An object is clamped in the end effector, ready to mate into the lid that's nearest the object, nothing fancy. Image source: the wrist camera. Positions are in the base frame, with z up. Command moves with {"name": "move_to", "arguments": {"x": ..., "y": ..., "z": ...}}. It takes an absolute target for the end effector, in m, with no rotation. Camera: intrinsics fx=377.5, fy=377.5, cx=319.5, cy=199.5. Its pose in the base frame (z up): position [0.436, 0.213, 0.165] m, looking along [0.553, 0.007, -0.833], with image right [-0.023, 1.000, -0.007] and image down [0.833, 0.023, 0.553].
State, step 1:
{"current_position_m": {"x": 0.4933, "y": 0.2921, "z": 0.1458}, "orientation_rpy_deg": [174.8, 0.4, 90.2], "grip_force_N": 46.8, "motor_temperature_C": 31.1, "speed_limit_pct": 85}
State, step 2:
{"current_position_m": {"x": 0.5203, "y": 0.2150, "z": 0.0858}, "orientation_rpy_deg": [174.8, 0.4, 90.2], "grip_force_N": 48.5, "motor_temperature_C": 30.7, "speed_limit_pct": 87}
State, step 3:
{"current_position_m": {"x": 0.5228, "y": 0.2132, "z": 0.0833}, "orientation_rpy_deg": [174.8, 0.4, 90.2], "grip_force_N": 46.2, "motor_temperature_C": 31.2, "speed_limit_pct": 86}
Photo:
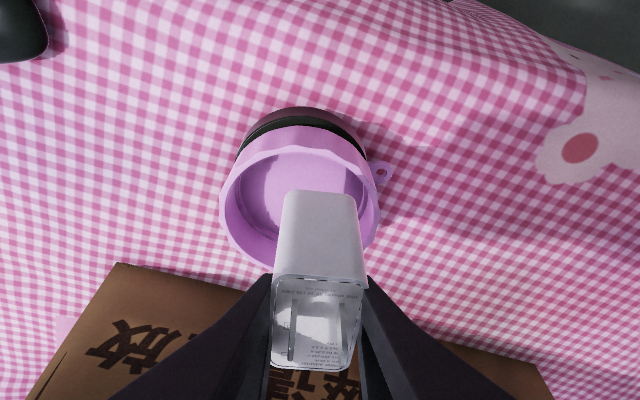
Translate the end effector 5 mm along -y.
{"name": "move_to", "arguments": {"x": 0.5228, "y": 0.2082, "z": 0.0833}}
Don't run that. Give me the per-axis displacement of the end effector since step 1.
{"x": 0.0295, "y": -0.0789, "z": -0.0625}
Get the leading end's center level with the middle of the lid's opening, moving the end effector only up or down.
{"name": "move_to", "arguments": {"x": 0.5228, "y": 0.2132, "z": 0.0675}}
